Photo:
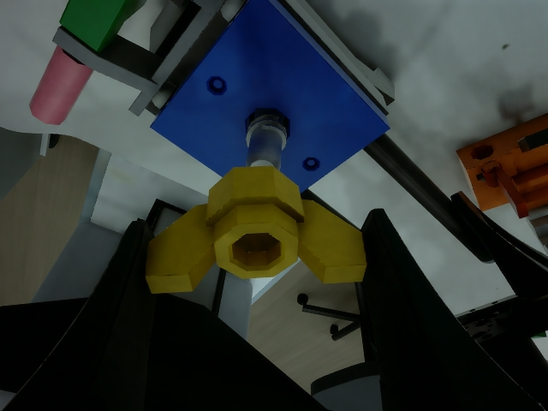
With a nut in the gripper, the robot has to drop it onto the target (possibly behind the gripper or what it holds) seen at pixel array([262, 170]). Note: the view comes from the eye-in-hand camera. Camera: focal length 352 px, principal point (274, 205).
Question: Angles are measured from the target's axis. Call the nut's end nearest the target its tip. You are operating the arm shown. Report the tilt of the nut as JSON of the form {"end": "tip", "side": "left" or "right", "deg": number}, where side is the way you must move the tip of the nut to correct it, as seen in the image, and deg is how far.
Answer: {"end": "tip", "side": "right", "deg": 7}
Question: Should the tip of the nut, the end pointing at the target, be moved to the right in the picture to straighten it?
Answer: Yes
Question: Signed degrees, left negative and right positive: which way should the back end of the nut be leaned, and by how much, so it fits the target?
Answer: -7°
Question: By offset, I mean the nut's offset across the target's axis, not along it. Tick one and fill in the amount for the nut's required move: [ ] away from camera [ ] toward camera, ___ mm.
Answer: Away from camera, 2.9 mm
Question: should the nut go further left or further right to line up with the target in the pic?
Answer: further right
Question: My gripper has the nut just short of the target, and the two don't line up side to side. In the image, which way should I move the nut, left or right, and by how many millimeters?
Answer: Right, 1.5 mm
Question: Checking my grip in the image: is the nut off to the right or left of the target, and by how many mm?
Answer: Left, 1.5 mm
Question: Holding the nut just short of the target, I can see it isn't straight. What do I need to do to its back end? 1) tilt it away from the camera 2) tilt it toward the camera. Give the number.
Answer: 1
